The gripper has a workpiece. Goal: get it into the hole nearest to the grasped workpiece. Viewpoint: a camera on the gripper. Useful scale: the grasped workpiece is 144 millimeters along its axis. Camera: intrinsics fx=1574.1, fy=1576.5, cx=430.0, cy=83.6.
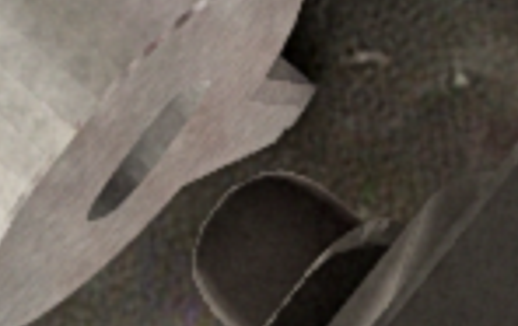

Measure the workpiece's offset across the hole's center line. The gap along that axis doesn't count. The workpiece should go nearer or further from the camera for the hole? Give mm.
Further, 5 mm.
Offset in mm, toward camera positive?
5 mm
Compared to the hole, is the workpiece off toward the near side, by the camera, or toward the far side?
Toward the near side, 5 mm.
